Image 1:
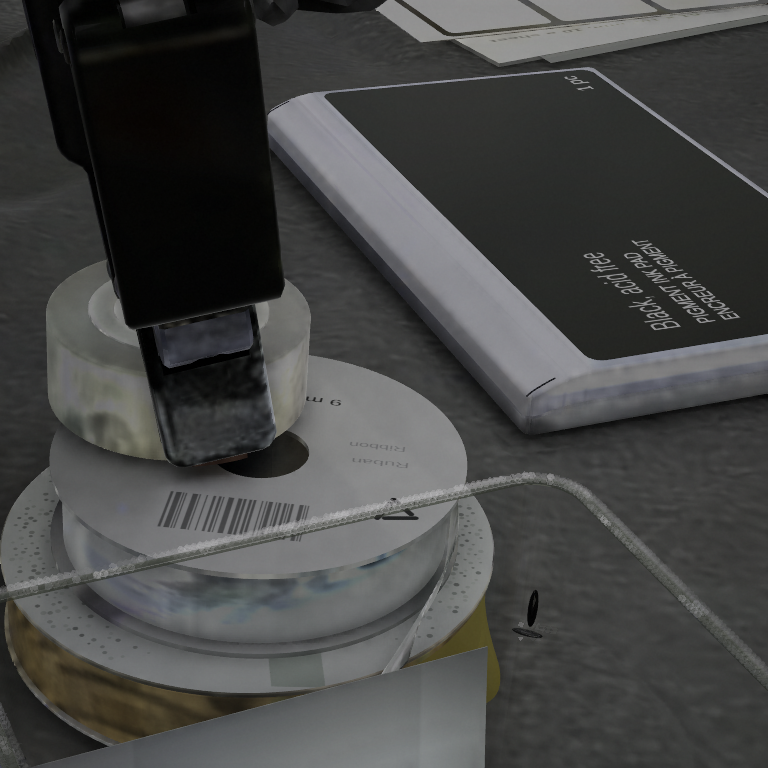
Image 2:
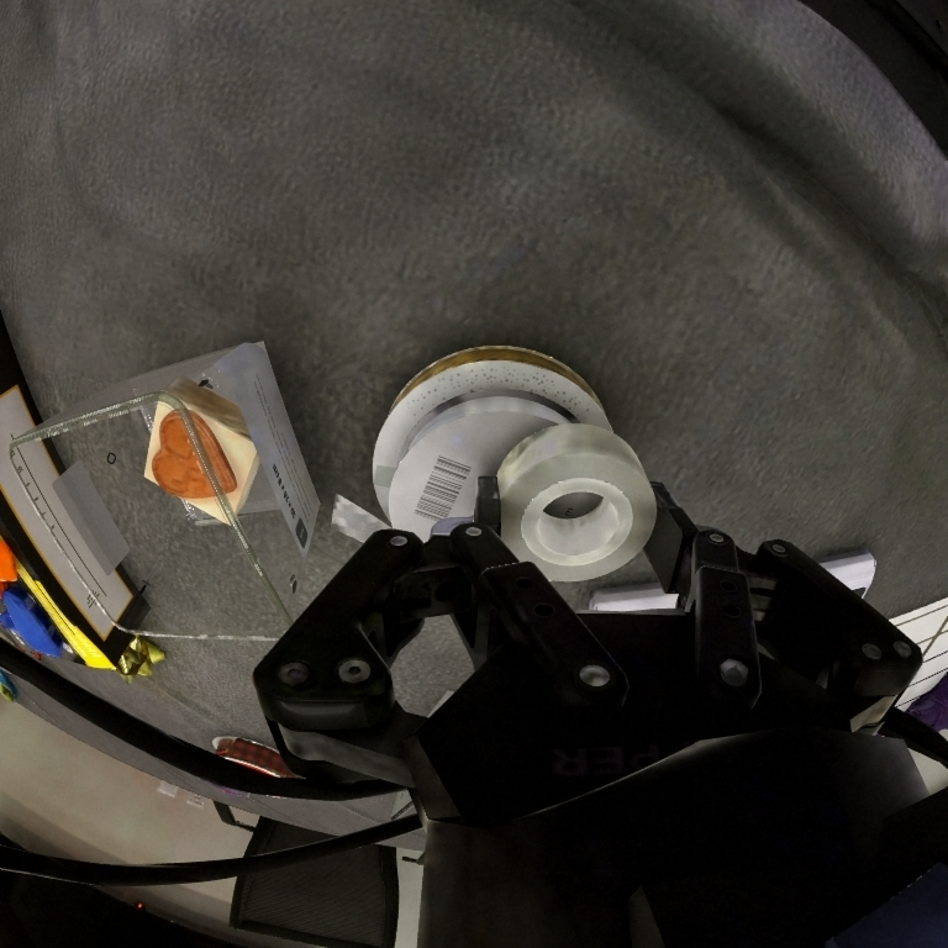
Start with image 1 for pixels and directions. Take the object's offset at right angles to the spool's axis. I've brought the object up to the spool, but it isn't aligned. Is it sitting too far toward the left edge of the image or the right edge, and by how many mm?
The left edge, 16.6 mm
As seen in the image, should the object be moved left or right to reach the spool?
Right
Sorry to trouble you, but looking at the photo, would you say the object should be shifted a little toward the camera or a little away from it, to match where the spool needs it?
toward
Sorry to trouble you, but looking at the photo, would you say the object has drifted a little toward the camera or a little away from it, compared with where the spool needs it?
away
